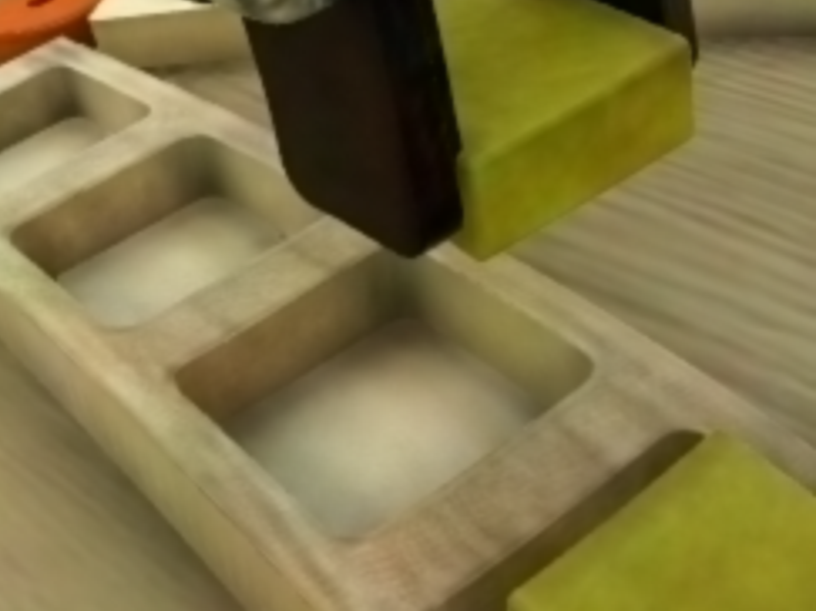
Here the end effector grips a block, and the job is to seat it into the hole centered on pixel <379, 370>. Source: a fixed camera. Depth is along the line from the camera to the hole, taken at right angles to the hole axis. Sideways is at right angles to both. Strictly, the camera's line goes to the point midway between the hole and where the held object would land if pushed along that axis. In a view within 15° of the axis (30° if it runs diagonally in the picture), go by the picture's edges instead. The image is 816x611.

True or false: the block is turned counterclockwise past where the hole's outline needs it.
False
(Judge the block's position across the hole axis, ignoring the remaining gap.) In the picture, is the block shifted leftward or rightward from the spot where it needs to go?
It's shifted rightward.
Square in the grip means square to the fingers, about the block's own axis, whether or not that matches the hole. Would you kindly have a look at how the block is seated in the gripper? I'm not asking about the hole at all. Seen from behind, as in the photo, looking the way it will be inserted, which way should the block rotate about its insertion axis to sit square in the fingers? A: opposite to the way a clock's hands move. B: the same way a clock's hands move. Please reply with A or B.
A
